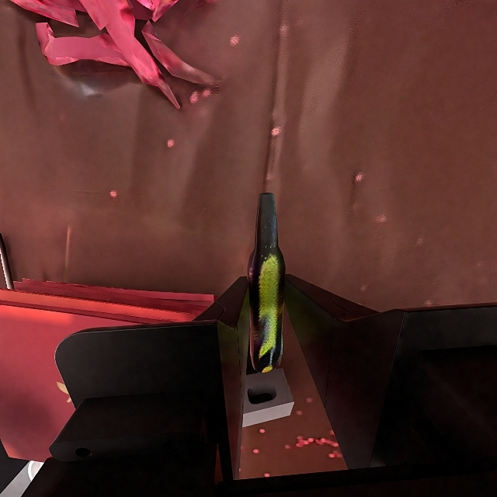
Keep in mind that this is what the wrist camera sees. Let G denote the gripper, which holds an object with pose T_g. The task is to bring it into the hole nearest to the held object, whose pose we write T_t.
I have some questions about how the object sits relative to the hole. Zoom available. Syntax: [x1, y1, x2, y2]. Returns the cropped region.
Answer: [190, 290, 350, 450]
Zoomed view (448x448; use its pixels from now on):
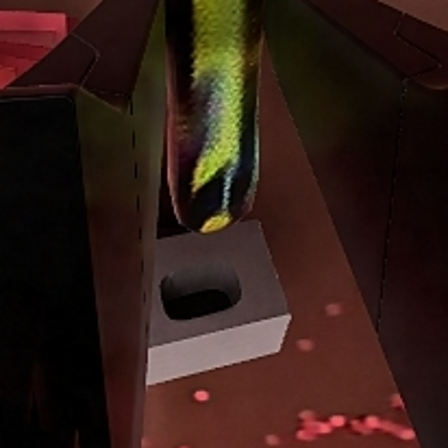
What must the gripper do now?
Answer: Swing the object's rear end 5.2° right and 5.4° toward the camera, pivoting on its leading end. Then guide it straight in.
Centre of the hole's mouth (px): (200, 289)
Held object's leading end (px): (212, 221)
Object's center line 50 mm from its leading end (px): (213, 53)
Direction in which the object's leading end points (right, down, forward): [0.03, 0.90, 0.43]
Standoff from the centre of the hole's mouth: 33.6 mm
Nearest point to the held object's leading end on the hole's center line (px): (210, 220)
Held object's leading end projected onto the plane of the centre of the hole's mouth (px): (202, 291)
